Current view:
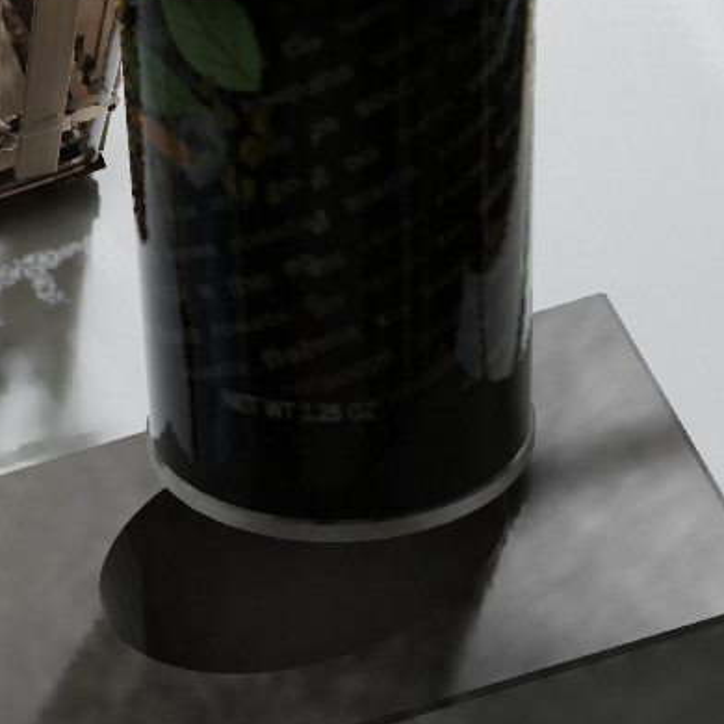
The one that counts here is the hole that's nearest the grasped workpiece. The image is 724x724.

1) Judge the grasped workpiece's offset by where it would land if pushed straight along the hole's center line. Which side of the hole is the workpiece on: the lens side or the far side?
the far side

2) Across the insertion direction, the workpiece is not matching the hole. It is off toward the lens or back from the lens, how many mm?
Back from the lens, 7 mm.

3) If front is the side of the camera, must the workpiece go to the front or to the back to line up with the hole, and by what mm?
To the front, 7 mm.

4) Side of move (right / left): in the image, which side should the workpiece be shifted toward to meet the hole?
Left

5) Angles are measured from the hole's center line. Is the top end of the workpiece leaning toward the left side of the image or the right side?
Right side

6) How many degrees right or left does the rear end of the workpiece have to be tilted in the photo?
12° left.

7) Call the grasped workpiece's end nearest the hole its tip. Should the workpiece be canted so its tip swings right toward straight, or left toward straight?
Right
